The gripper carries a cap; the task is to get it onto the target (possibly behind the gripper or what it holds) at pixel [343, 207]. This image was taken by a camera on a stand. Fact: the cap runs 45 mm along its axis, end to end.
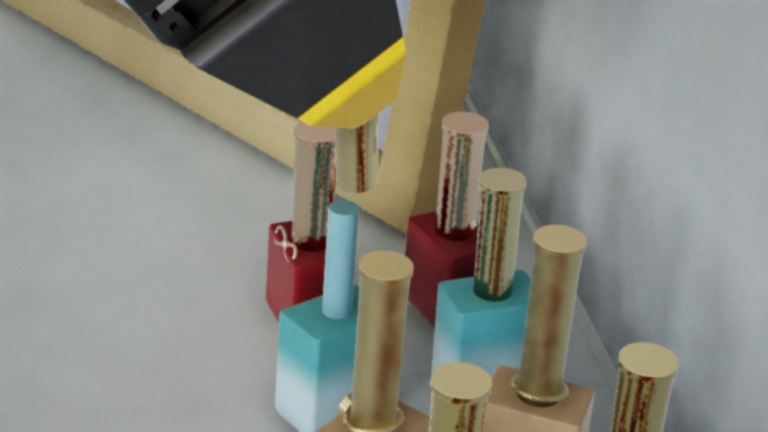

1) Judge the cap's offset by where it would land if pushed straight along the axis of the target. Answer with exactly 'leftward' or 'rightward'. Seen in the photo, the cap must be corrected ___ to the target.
leftward

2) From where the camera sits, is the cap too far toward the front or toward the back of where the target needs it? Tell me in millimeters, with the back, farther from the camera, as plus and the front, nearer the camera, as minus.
-2.8 mm

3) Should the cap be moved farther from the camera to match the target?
Yes

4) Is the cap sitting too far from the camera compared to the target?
No

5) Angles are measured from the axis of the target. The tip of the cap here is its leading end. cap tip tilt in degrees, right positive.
5
